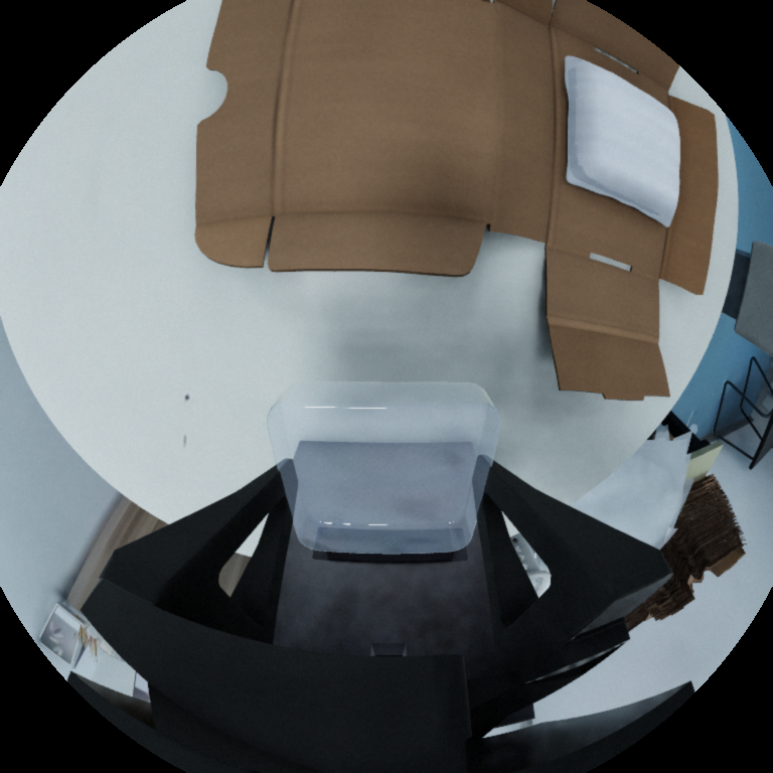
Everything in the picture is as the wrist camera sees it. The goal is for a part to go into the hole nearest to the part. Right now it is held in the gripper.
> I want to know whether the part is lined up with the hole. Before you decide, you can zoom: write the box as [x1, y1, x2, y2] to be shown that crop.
[270, 270, 560, 560]
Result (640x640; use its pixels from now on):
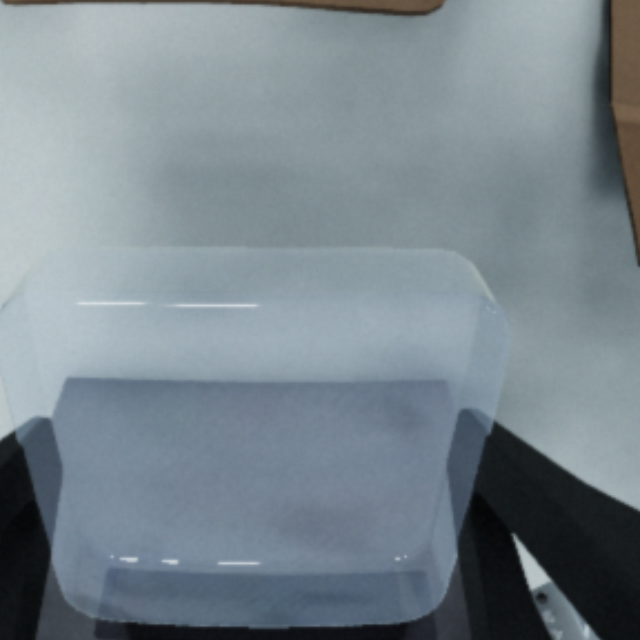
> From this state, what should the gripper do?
Swing the part's rear end 6 deg nearer to the camera, pivoting on its leading end. Move the part 0.003 m to the right and 0.006 m further from the camera. Then push it straight in.
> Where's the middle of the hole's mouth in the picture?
[266, 610]
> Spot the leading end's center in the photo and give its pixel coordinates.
[253, 596]
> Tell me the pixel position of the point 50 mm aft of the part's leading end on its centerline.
[251, 399]
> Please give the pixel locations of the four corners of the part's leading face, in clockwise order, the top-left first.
[101, 559], [407, 561], [420, 623], [86, 620]
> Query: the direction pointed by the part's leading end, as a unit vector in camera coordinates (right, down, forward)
[0.00, 0.91, 0.41]
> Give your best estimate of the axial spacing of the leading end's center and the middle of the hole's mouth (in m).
0.016 m
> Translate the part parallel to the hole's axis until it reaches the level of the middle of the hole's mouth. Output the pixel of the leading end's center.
[254, 632]
